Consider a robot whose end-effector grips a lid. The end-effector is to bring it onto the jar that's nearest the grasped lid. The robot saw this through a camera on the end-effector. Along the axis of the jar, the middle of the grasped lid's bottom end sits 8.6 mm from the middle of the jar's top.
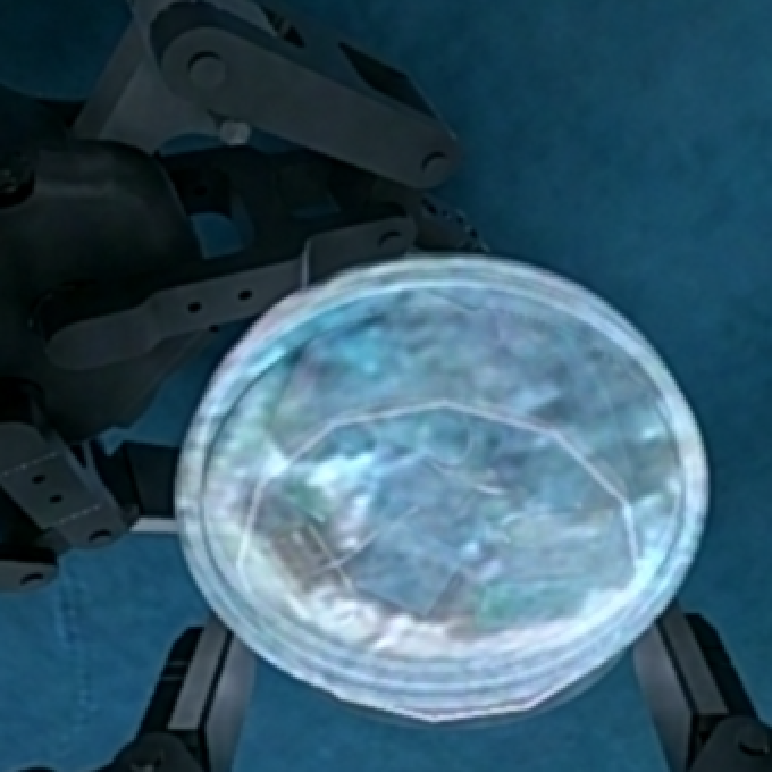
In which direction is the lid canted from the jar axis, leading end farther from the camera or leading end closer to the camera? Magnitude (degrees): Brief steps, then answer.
If it were straight, the lid would be seen about 37° from end-on
It's seen about 37° from end-on
Its back end leans 37 - 37 = 0°
=> 0 degrees
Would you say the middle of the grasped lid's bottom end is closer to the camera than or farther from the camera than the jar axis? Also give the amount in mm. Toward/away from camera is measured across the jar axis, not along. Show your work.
Leading end at (441, 484), jar at (439, 576)
Gap along the axis ≈ 8.6 mm
Pushed straight on, it lands at (443, 459)
Its miss has a component of 116.5 px closer to the camera
Scale that way ≈ 3.63 px/mm
Offset = 116.5 / 3.63 = 32.1 mm
=> 32.1 mm closer
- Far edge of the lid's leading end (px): (431, 664)
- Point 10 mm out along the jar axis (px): (437, 609)
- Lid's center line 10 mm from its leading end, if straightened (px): (439, 515)
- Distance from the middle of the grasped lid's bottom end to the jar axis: 32.1 mm
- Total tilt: 4 degrees
